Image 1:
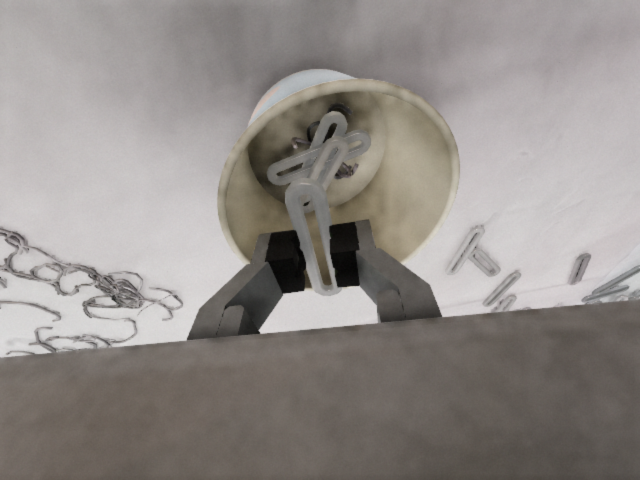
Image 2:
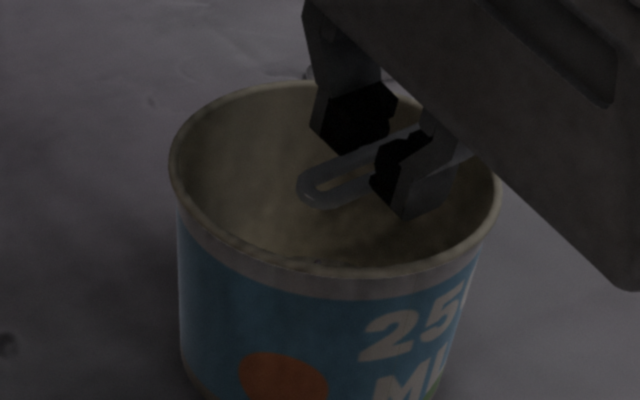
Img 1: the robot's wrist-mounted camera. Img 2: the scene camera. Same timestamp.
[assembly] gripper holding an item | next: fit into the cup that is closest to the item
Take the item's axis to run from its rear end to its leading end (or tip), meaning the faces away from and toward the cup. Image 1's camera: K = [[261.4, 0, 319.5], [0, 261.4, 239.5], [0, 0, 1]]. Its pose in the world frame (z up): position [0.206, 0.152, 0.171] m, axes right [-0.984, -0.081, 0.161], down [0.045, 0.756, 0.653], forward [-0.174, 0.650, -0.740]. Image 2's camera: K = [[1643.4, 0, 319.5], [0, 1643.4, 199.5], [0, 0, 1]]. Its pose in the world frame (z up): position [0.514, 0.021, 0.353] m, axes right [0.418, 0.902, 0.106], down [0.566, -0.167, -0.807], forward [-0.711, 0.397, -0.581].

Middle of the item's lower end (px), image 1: x=318, y=244
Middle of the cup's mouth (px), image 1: x=343, y=217
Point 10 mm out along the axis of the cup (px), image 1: x=349, y=233
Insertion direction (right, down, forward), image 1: [-0.16, -0.65, 0.74]
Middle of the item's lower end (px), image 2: x=382, y=166
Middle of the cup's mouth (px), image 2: x=336, y=167
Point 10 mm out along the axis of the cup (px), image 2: x=340, y=138
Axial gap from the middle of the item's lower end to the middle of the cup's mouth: 5.9 mm
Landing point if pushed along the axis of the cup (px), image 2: x=380, y=183
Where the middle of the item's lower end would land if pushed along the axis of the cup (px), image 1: x=316, y=234

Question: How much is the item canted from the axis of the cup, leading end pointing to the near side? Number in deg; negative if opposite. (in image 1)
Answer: -3

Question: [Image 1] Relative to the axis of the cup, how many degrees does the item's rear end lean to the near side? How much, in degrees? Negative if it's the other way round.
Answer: 3

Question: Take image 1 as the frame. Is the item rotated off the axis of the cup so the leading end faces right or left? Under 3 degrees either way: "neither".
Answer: Right

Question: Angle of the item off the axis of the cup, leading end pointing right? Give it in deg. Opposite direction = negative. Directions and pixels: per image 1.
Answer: 9

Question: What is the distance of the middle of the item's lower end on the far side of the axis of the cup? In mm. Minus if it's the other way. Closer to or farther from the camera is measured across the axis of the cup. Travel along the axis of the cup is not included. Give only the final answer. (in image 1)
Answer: 4.6

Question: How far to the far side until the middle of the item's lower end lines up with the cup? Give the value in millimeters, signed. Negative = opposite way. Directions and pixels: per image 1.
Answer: -4.6
